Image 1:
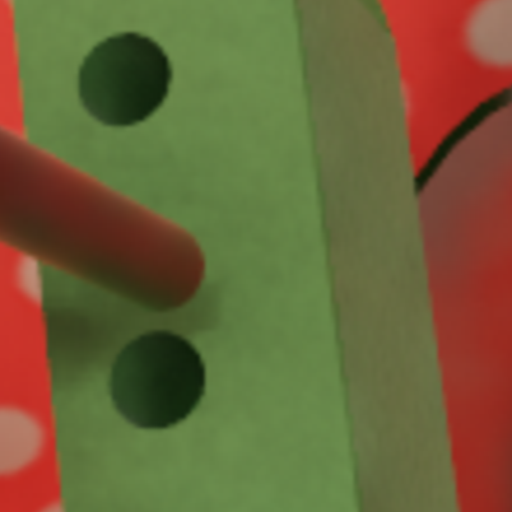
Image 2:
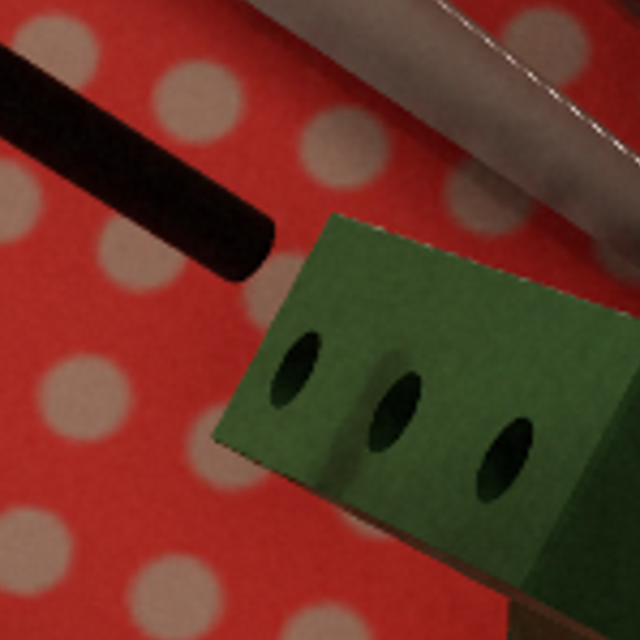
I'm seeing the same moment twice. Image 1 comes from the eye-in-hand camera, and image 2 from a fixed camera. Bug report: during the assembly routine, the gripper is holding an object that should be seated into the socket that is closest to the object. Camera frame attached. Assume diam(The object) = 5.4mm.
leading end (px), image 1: [161, 267]
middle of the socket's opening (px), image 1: [157, 380]
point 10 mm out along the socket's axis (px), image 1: [105, 343]
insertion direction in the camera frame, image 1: [0.41, 0.27, 0.87]
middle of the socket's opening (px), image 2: [394, 412]
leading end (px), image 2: [251, 251]
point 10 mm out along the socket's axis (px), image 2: [275, 347]
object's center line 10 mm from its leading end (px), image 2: [140, 180]
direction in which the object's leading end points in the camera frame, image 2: [0.72, 0.46, 0.52]
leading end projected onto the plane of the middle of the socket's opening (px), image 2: [414, 341]
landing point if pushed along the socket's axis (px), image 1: [229, 321]
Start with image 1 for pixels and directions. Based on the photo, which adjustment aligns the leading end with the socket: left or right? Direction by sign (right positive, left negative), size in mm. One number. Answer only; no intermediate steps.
-5
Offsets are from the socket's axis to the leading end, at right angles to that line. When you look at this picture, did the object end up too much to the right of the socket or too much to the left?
right
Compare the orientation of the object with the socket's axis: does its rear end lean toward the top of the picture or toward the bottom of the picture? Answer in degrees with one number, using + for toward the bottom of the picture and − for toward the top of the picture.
8
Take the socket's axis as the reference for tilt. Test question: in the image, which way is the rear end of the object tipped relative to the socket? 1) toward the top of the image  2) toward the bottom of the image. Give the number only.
2
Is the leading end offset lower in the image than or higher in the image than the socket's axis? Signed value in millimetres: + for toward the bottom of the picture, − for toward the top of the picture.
-3
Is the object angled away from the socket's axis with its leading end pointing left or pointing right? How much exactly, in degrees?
3° left
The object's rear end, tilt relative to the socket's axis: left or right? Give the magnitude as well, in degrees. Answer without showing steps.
3° right
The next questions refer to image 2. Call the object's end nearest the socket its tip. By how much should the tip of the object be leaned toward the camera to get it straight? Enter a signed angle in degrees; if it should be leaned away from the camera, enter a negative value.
8°
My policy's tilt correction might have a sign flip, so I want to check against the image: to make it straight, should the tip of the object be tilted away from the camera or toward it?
The tip should be tilted toward the camera.
